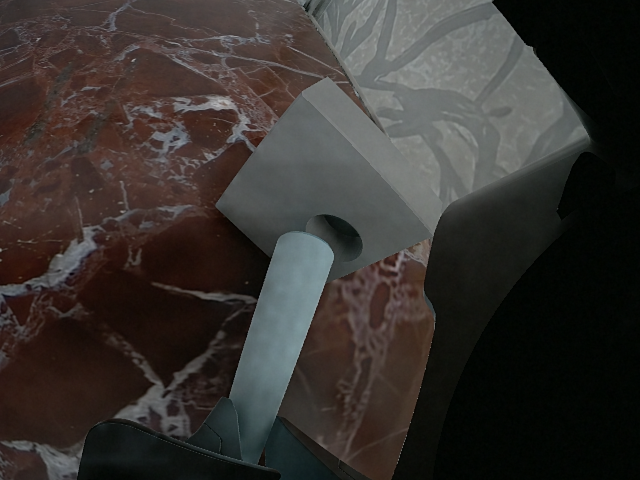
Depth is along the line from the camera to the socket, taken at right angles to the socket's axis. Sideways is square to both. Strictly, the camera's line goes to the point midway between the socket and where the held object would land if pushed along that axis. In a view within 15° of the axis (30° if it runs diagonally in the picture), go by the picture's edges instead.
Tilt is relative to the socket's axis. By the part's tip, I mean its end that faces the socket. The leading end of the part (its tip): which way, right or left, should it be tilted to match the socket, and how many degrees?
Right, 12.5°

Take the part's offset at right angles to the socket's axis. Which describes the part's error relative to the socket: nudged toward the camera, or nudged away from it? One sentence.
It's nudged away from the camera.

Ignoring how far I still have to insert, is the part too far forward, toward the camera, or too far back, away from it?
It's too far back.

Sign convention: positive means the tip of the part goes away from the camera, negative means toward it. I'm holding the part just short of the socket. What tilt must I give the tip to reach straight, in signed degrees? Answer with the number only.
6.6

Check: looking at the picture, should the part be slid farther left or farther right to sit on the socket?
Farther right

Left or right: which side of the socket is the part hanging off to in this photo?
left
